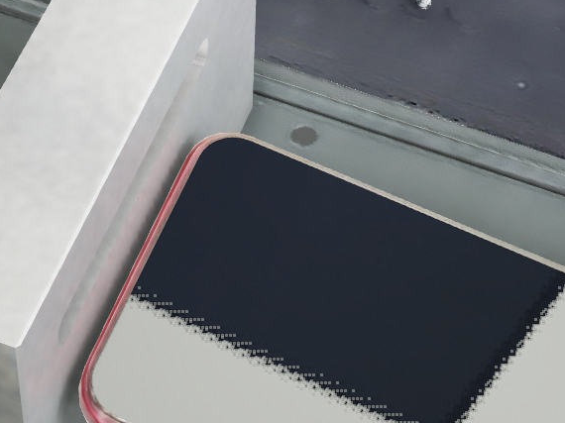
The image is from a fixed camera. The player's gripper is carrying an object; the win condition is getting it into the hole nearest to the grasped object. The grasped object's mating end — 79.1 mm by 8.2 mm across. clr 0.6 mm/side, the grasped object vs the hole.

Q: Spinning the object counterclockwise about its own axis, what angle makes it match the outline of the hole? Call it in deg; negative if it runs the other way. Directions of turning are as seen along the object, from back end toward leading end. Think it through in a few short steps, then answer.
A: Across its leading end, its midline runs from (73, 390) to (193, 142)
Matched to the hole, that would run from (73, 390) to (193, 142)
So it's rolled about 0°
=> 0
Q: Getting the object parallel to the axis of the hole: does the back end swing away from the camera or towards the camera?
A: towards
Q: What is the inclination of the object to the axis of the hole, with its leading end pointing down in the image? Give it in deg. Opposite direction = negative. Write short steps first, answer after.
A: Leading end at (135, 261)
50 mm back along its center line: (356, 349)
If it were straight, that would be at (360, 334)
The difference has a component of 15.7 px down in the image
At about 4.85 px/mm, that's 15.7 / 4.85 = 3.2 mm
Its back end leans asin(3.2 / 50) = 4° that way, so its leading end points up in the image
=> -4
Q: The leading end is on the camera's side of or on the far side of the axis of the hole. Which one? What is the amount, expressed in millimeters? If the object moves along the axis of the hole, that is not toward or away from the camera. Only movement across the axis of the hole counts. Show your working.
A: Leading end at (135, 261), hole at (136, 185)
Gap along the axis ≈ 2.4 mm
Pushed straight in, it lands at (125, 258)
Its miss has a component of 11.8 px away from the camera
Scale that way ≈ 1.12 px/mm
Offset = 11.8 / 1.12 = 10.5 mm
=> 10.5 mm to the far side
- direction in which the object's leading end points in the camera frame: [-0.93, -0.36, 0.07]
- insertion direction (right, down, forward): [-0.94, -0.29, 0.17]
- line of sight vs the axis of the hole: 76 deg
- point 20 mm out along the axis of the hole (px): (227, 214)
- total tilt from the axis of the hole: 8 deg
